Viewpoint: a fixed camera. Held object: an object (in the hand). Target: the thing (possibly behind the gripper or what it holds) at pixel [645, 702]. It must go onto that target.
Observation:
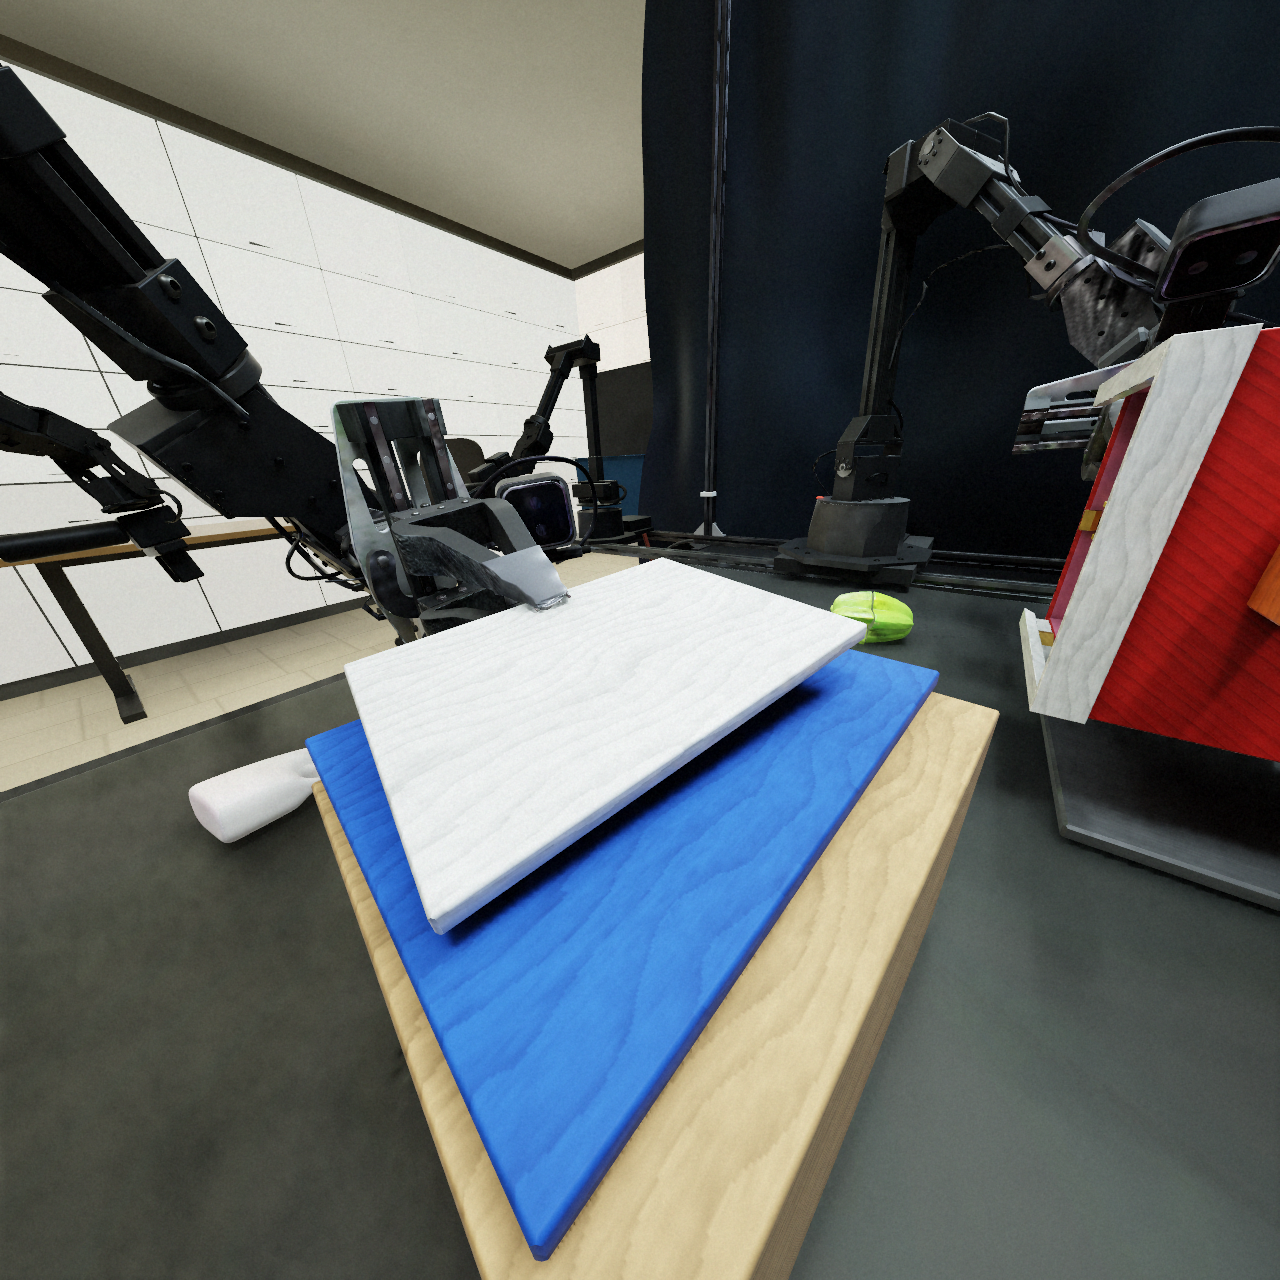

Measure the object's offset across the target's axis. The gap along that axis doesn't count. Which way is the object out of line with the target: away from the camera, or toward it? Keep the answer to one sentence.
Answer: It is out of line away from the camera.
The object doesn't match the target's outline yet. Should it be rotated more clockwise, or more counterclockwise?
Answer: It should be rotated more counterclockwise.
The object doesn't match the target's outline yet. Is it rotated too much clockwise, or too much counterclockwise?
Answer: It's rotated too much clockwise.
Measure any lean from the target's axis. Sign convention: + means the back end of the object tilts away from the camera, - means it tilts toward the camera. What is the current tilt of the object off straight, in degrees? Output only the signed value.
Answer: -7
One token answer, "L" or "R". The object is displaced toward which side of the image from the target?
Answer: L
